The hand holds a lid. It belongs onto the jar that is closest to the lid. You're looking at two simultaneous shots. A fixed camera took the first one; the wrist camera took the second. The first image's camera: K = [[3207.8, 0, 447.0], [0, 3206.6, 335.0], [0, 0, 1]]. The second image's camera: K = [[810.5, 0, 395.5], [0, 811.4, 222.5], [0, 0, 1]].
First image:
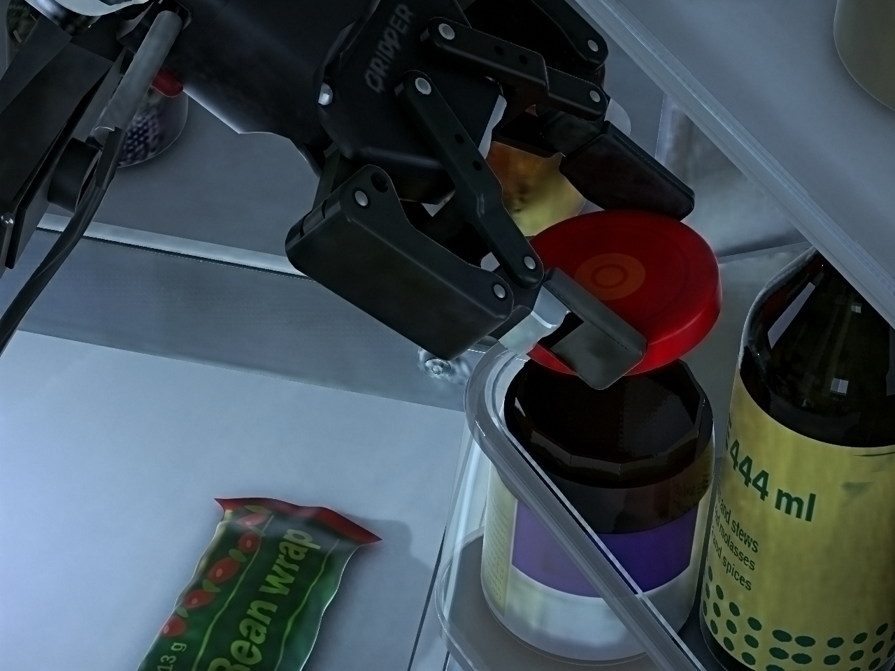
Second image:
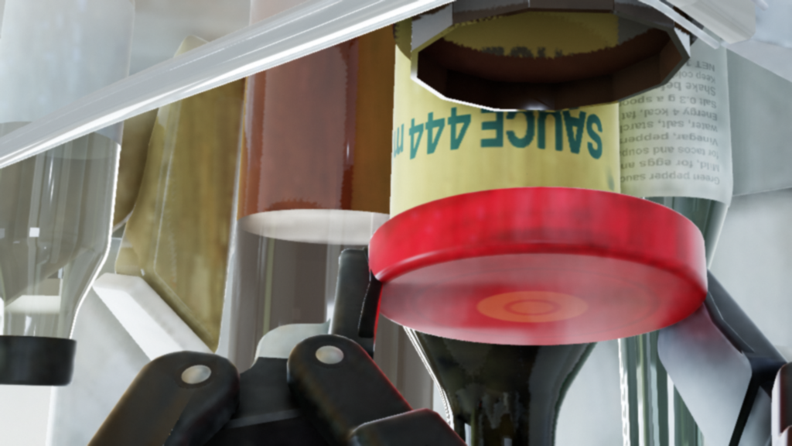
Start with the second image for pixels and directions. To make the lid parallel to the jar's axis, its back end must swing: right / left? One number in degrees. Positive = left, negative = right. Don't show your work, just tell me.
1
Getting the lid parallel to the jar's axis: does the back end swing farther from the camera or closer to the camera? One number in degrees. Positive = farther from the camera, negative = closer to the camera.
12
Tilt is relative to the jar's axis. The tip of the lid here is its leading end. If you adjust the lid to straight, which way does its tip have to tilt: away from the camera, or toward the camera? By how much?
Toward the camera, 12 degrees
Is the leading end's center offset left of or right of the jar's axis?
Left
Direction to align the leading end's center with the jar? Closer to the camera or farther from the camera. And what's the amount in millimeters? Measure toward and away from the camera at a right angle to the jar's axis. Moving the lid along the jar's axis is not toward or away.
Farther, 3.6 mm
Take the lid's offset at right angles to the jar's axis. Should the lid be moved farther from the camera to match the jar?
Yes
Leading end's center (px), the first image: (613, 304)
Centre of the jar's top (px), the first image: (610, 395)
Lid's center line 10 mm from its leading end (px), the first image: (609, 279)
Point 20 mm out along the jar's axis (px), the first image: (618, 347)
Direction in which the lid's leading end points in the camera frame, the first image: [0.13, 0.74, 0.66]
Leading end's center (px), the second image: (530, 253)
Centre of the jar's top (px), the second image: (543, 69)
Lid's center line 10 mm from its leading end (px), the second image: (531, 302)
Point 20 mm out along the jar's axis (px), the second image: (544, 162)
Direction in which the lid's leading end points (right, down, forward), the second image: [0.04, -0.93, 0.38]
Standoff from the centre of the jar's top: 39.3 mm
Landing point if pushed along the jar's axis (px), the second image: (529, 63)
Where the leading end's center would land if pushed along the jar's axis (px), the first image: (598, 401)
